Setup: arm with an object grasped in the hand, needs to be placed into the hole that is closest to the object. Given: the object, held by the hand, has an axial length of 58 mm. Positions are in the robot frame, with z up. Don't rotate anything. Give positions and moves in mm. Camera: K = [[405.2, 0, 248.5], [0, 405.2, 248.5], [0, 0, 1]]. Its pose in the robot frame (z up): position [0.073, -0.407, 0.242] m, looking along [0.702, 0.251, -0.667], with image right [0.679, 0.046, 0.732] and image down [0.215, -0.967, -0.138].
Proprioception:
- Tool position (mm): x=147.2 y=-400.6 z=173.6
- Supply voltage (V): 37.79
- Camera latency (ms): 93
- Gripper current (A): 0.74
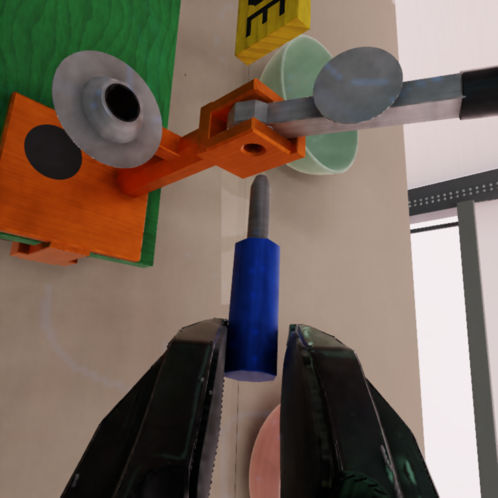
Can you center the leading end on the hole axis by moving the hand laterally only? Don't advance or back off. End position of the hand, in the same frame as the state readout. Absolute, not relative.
x=149.1 y=-400.5 z=167.8
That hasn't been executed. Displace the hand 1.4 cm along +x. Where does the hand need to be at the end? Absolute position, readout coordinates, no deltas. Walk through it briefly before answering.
Now at x=147.2 y=-400.6 z=173.6
Move by x=14.0 y=0.0 z=0.0
x: 147.2 + 14.0 = 161.2
y: -400.6 + 0.0 = -400.6
z: 173.6 + 0.0 = 173.6
Answer: x=161.2 y=-400.6 z=173.6
